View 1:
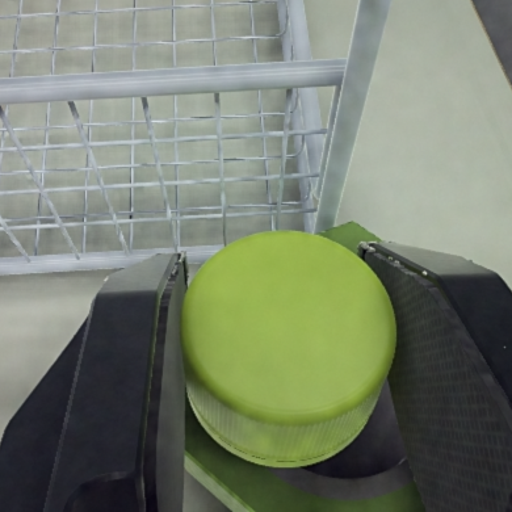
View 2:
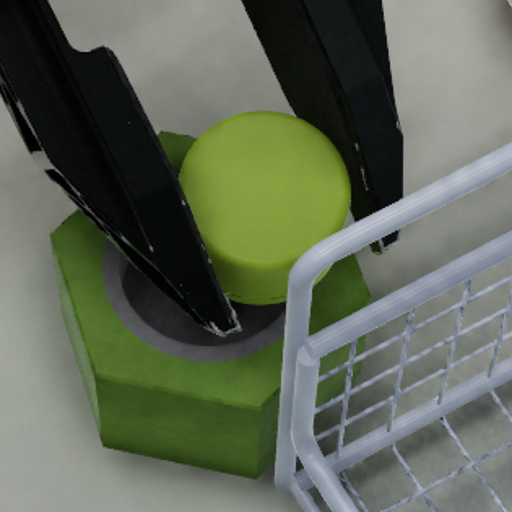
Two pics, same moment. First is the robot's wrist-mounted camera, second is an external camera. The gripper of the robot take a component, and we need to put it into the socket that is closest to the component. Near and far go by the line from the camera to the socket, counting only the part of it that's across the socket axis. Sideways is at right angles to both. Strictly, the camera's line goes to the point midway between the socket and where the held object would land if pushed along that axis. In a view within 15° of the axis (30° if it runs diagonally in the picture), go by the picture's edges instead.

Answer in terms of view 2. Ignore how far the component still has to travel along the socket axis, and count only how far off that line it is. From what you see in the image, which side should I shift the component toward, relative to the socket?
The left
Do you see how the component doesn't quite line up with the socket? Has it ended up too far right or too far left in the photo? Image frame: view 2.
It's ended up too far right.
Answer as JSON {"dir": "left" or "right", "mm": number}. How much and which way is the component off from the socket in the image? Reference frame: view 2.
{"dir": "right", "mm": 8.3}
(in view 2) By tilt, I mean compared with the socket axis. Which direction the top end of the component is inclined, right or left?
It is inclined to the right.
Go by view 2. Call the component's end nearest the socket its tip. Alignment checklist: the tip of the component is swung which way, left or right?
left
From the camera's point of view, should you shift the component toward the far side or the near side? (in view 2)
The near side
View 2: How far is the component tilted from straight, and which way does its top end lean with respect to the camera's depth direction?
7 degrees, top end toward the camera
